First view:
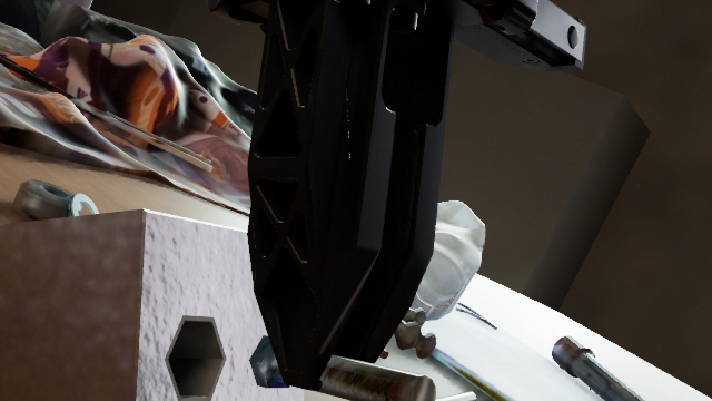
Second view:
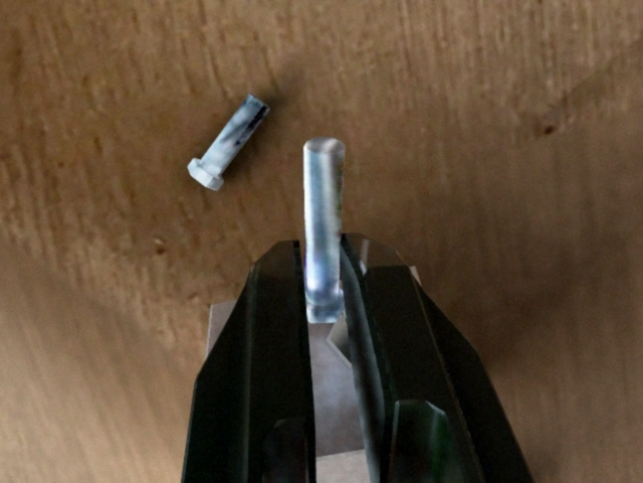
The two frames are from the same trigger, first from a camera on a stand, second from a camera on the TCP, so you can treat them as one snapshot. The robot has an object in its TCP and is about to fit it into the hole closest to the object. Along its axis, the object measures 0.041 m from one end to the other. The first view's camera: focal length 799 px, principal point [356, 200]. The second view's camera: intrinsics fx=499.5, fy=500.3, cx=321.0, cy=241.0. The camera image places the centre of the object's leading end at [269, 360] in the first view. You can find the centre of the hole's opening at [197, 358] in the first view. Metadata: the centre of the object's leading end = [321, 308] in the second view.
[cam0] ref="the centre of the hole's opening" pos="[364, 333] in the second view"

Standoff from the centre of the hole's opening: 12 mm
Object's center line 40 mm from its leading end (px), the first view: [420, 396]

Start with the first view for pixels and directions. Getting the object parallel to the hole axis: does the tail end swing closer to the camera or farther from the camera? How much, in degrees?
Farther, 12°

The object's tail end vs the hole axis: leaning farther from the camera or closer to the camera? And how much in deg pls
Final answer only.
Closer, 12°

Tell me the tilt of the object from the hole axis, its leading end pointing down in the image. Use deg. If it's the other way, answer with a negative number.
-8
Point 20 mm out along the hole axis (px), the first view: [276, 360]

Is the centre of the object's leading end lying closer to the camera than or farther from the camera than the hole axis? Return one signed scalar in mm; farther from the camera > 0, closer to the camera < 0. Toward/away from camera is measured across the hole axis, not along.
+8
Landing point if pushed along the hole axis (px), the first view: [222, 359]
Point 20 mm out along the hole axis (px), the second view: [352, 280]
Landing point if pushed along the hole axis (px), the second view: [330, 338]
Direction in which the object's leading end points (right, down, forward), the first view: [-0.73, -0.02, 0.68]
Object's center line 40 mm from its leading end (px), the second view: [325, 147]

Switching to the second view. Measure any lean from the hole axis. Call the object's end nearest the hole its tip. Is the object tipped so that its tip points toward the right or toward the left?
Its tip points toward the left.

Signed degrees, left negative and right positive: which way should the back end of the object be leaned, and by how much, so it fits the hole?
-13°

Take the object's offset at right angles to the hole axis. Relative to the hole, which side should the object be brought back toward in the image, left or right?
Right
